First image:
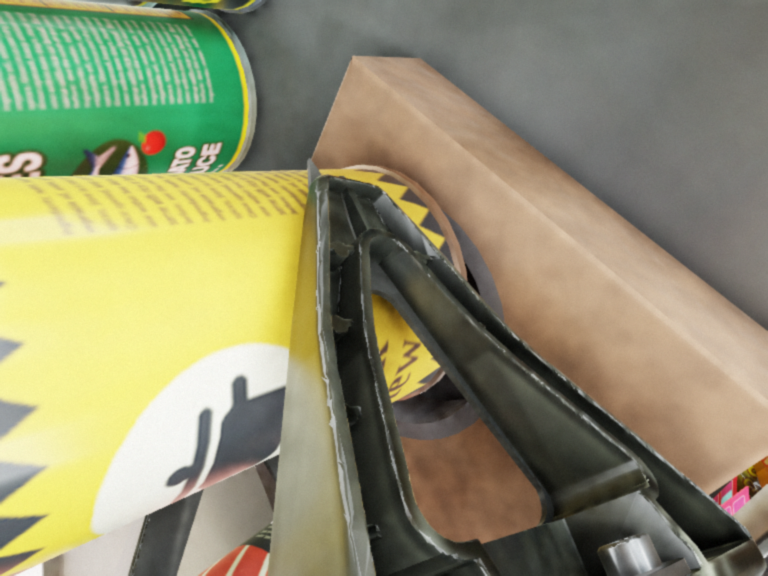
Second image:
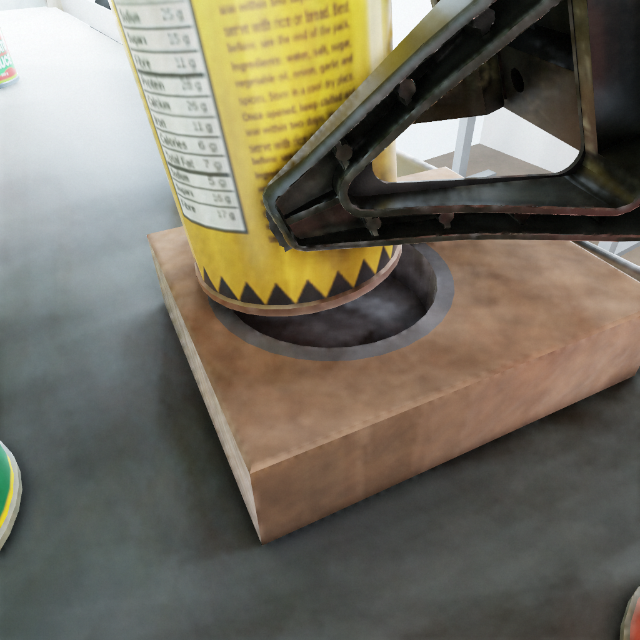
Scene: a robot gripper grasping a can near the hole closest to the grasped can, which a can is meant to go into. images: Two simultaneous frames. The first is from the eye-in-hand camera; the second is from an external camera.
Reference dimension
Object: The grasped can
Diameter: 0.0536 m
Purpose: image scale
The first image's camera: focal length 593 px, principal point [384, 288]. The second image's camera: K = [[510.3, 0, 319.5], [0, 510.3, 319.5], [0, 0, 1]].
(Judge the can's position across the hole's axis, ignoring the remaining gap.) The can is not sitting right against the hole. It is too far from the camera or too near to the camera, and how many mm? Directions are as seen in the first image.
Too near to the camera, by 4.4 mm.
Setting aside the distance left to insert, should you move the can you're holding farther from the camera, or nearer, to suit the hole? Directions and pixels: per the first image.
Farther
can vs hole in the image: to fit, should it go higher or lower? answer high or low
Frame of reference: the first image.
low
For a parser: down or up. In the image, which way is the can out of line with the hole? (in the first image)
up
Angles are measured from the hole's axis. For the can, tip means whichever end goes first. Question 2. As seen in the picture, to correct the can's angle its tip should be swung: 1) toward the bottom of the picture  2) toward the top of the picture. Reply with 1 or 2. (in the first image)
2
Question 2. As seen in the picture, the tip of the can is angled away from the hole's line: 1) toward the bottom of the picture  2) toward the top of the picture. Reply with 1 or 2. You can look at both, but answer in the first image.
1
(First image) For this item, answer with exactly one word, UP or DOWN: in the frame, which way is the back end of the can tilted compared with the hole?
UP
